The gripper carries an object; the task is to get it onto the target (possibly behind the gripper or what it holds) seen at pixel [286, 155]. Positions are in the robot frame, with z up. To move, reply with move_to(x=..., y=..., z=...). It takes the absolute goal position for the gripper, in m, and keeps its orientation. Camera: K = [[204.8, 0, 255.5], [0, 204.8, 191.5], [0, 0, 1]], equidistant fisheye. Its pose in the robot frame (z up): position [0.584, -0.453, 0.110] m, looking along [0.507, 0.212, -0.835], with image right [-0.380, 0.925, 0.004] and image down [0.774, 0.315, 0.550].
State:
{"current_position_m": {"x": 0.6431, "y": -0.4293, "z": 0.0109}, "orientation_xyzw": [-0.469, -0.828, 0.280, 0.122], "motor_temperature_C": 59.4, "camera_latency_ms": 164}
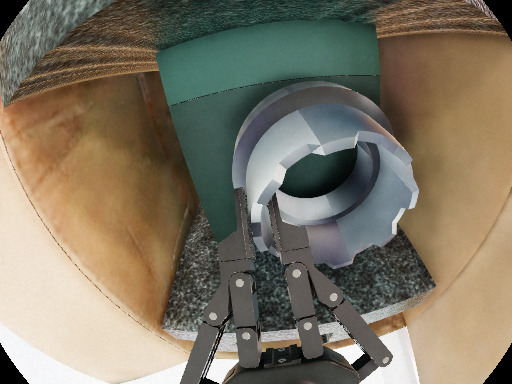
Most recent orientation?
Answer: [-0.469, -0.828, 0.280, 0.122]

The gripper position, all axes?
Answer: {"x": 0.6431, "y": -0.4293, "z": 0.0109}

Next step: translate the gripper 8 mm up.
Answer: move_to(x=0.6431, y=-0.4293, z=0.0189)

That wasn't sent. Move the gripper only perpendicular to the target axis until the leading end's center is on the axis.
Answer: move_to(x=0.6530, y=-0.4449, z=0.0109)
